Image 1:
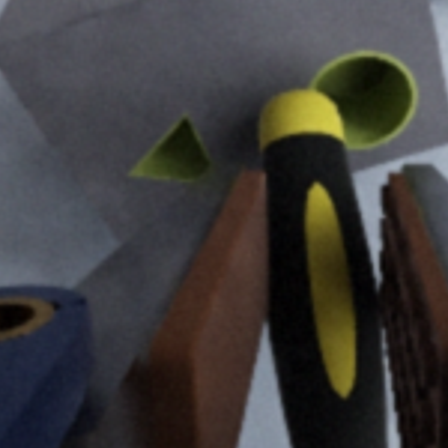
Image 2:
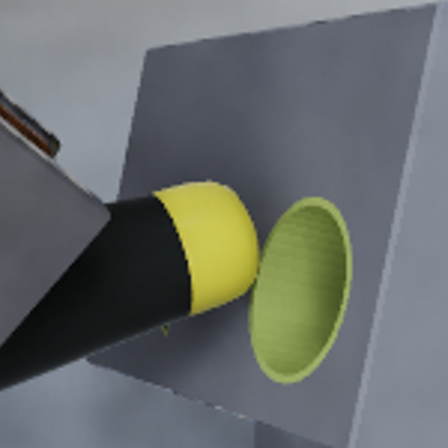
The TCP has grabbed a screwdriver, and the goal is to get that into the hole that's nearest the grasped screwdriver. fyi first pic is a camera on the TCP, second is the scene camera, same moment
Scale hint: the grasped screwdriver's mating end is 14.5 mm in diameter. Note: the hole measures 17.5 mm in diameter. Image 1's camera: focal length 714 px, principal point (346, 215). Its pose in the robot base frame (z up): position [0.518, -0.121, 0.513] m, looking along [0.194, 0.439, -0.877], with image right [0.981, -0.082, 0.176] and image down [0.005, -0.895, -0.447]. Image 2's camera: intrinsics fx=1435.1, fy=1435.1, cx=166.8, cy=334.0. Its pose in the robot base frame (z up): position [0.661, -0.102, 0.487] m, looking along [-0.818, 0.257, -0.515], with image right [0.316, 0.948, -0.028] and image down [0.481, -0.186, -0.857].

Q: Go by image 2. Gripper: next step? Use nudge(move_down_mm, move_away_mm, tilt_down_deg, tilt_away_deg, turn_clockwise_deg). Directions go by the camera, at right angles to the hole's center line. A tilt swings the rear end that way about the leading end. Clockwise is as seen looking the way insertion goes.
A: nudge(4.8, -10.2, -27, -6, 0)
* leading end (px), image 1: (296, 101)
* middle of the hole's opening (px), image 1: (361, 102)
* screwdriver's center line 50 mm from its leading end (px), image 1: (336, 413)
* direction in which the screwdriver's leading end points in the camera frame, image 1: [-0.13, -0.93, 0.35]
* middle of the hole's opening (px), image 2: (297, 289)
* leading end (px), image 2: (246, 231)
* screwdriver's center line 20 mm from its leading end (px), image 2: (71, 284)
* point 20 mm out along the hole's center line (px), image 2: (120, 253)
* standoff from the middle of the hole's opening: 1.7 mm
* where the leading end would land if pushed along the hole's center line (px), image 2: (259, 234)
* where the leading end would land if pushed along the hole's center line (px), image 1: (295, 95)
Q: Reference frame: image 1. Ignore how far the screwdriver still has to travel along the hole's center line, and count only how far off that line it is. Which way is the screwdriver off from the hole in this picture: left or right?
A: left
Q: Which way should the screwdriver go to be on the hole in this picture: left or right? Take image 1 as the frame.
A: right
